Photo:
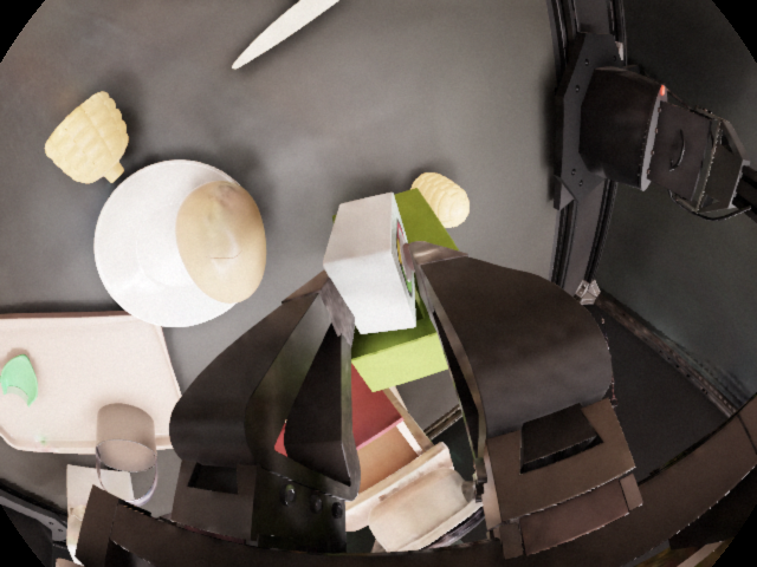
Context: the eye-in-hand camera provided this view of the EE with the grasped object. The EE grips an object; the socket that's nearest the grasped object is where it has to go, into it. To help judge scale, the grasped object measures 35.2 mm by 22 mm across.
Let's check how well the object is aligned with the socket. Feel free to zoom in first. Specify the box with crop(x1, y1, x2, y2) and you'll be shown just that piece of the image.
crop(300, 220, 500, 420)
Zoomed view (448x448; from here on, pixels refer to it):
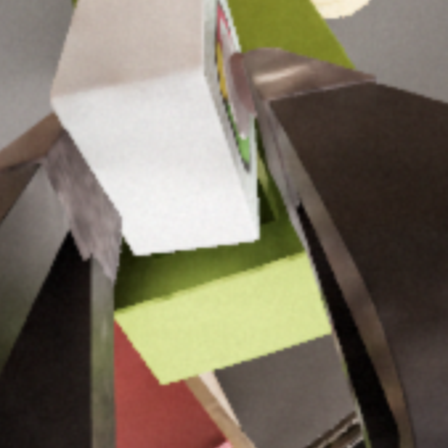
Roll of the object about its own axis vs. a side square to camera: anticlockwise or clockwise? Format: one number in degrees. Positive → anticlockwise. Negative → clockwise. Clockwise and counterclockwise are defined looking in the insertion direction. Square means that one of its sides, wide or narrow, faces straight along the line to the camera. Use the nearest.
-17
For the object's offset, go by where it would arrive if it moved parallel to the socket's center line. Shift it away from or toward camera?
Away
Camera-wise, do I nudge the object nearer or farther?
farther
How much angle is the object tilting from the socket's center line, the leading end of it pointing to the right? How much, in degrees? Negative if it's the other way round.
1
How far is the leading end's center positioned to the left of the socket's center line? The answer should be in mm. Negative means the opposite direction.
0
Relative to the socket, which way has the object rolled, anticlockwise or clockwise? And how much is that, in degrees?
clockwise, 14 degrees
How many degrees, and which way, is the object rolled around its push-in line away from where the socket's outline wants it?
14° clockwise.
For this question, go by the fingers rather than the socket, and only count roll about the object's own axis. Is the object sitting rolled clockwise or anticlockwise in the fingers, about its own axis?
clockwise
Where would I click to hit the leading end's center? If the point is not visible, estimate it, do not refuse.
(199, 171)
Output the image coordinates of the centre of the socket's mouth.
(194, 164)
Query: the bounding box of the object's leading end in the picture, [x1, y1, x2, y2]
[135, 96, 259, 259]
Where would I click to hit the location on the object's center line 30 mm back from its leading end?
(148, 41)
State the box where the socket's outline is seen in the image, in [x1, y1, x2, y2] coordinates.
[123, 85, 283, 260]
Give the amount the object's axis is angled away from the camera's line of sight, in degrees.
44 degrees
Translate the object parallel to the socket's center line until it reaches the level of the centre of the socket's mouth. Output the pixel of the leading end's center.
(204, 183)
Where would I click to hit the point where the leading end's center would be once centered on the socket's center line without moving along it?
(190, 152)
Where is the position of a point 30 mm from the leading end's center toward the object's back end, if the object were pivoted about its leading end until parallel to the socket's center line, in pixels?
(151, 41)
